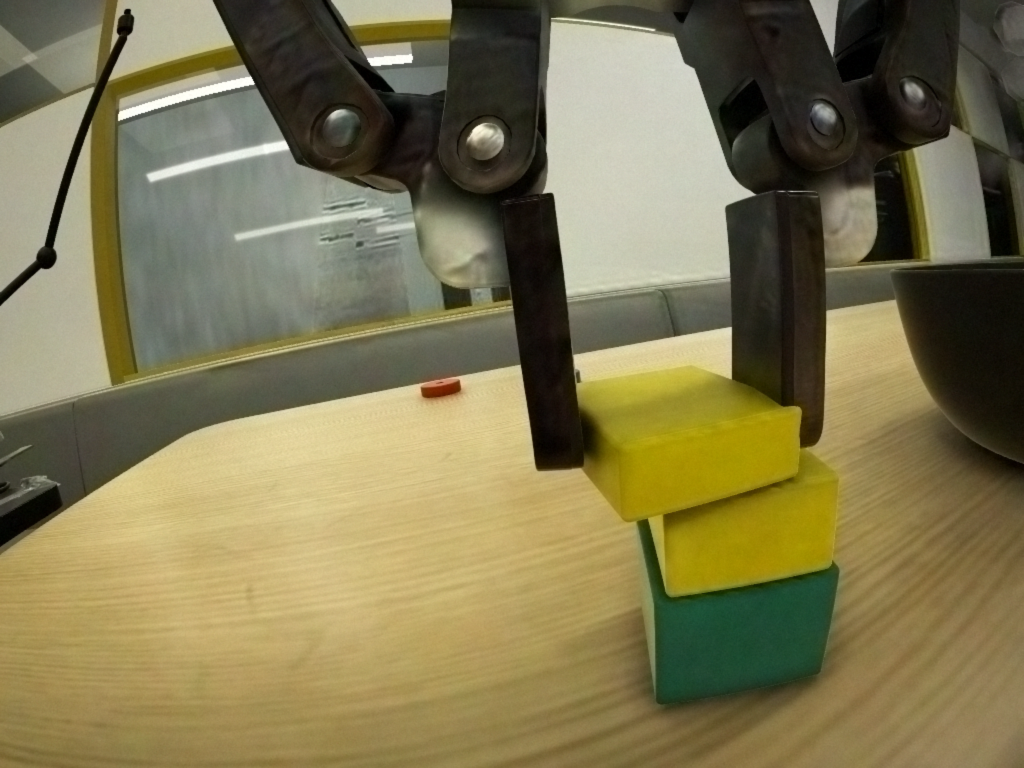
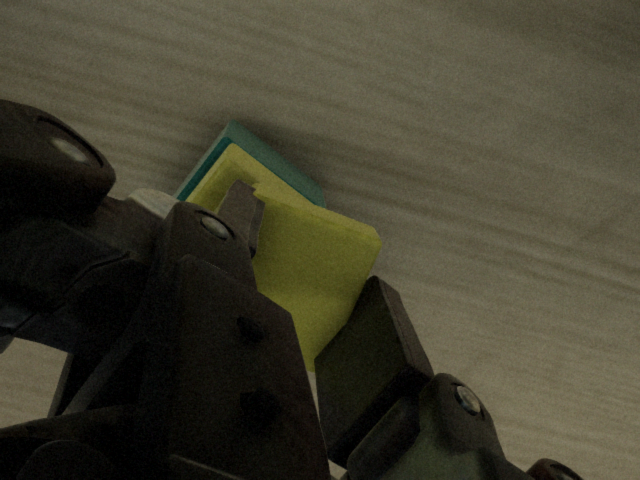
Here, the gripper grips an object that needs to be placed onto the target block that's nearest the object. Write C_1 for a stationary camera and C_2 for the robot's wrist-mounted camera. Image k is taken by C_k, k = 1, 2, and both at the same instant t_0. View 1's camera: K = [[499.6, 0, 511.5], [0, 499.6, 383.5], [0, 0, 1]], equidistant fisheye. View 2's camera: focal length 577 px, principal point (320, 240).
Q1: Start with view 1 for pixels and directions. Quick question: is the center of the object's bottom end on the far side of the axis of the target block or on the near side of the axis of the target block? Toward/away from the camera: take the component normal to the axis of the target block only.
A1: Near side
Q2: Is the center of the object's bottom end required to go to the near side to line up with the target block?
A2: No
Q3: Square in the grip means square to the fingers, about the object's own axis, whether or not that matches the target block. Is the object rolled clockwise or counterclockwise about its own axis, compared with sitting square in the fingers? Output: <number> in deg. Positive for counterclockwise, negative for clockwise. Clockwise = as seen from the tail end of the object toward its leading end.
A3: +15
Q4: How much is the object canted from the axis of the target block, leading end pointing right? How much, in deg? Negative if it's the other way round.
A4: -3
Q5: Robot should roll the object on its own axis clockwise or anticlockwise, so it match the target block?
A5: clockwise
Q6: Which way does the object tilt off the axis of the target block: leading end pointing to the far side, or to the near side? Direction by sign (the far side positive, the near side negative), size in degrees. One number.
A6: +3
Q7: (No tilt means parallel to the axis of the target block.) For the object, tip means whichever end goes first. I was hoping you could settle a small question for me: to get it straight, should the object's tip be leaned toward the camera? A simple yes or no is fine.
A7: Yes
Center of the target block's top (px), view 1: (728, 452)
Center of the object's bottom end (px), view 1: (668, 460)
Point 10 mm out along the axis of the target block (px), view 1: (725, 395)
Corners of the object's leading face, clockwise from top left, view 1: (558, 444), (694, 418), (800, 477), (624, 527)
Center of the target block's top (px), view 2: (233, 254)
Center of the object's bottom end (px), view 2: (288, 270)
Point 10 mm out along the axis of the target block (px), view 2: (229, 273)
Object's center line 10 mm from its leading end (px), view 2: (289, 288)
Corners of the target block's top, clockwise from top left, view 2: (225, 157), (330, 237), (240, 338), (136, 270)
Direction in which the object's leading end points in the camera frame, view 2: [-0.07, -0.31, 0.95]
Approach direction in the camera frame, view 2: [-0.06, -0.38, 0.92]
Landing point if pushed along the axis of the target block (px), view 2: (288, 267)
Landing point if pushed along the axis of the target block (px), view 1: (668, 472)
